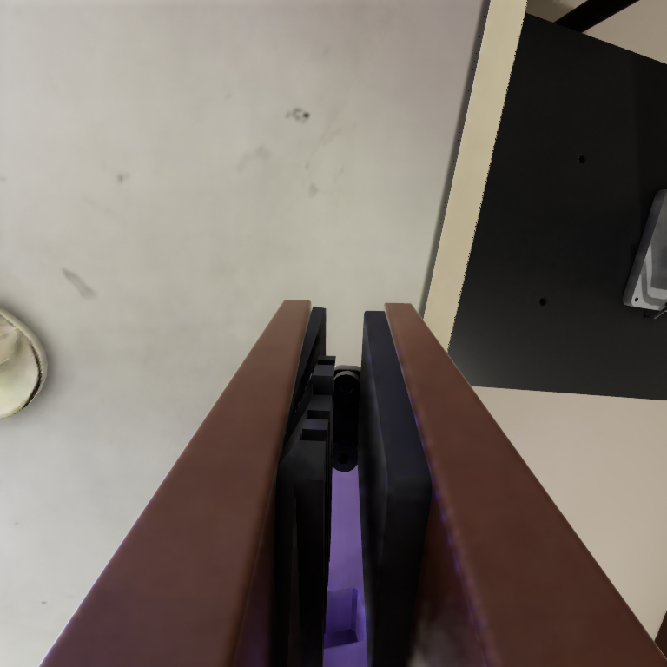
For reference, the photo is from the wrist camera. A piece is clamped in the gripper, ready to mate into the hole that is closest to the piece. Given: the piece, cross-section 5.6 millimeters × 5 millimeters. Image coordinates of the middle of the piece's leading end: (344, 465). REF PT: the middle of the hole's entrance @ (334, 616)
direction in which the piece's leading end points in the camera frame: [-0.03, 0.98, 0.20]
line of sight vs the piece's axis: 61°
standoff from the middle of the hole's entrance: 28.5 mm
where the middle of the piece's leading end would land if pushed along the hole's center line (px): (338, 599)

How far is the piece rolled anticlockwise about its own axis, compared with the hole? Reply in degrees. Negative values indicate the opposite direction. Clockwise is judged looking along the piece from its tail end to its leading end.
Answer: -19

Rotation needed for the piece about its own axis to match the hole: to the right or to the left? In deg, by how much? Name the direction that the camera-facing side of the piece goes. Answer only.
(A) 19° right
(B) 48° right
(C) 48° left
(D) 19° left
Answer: A

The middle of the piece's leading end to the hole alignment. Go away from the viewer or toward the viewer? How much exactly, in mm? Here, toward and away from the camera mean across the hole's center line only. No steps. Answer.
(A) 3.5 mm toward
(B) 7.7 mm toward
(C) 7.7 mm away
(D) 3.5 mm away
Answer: A

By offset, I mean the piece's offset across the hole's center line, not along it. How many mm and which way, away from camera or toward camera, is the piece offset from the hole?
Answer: 3.5 mm away from the camera.

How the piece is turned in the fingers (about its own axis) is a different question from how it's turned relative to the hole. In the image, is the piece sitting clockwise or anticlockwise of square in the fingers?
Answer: clockwise

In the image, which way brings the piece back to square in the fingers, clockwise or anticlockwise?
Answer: anticlockwise

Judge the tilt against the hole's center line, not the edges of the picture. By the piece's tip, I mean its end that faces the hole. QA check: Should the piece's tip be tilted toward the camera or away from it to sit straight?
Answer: The tip should be tilted 3° away from the camera.

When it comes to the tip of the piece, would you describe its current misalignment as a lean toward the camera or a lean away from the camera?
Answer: Toward
